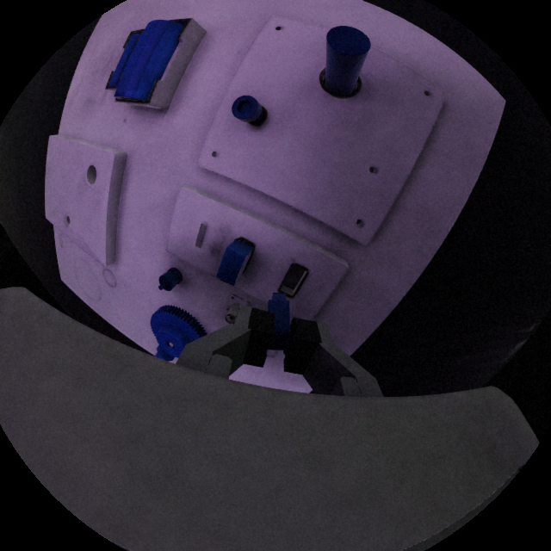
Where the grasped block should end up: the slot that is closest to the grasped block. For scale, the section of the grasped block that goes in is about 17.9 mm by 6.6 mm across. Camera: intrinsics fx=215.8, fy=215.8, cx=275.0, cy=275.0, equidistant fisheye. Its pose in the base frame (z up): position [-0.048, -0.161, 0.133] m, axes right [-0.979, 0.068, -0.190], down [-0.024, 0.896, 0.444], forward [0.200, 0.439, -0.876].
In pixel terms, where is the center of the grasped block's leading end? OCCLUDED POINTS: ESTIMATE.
[279, 308]
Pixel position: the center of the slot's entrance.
[293, 281]
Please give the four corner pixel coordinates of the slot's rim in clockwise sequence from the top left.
[294, 264], [307, 271], [292, 296], [279, 290]
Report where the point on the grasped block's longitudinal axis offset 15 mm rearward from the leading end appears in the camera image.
[278, 325]
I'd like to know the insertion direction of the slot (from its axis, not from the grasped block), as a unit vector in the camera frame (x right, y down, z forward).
[0.19, -0.44, 0.88]
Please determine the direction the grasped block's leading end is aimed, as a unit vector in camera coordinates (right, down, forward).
[0.02, -0.38, 0.92]
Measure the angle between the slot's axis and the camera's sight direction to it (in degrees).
29
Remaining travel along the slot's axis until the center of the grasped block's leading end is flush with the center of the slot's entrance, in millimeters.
30.2 mm
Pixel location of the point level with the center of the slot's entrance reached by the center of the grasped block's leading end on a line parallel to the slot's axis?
[287, 280]
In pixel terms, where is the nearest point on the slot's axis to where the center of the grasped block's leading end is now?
[285, 309]
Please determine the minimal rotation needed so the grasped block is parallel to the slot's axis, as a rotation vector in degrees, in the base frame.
[-4, 10, 0]
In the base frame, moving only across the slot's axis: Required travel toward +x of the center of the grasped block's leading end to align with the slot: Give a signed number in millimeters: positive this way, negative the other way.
-3.5
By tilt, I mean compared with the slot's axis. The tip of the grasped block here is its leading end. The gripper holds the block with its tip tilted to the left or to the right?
The tip is tilted to the left.
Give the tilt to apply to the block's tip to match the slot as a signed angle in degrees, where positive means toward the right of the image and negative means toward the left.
+8°
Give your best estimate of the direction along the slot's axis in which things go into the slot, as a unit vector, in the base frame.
[0.00, 0.00, -1.00]
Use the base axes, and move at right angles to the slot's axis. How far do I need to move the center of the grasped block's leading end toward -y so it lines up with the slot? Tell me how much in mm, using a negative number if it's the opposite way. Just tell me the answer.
-0.7
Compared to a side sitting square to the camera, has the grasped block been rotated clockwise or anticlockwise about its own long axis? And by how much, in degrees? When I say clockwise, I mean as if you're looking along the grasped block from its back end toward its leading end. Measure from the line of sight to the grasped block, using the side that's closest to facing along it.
0°
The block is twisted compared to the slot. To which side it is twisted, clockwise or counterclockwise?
Counterclockwise
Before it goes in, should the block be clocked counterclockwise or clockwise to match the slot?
clockwise
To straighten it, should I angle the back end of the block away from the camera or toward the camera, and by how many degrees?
Away from the camera, 6 degrees
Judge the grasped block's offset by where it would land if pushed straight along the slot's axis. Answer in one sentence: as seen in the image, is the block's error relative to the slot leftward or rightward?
Its error is leftward.
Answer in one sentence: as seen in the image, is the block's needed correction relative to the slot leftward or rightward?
Its needed correction is rightward.
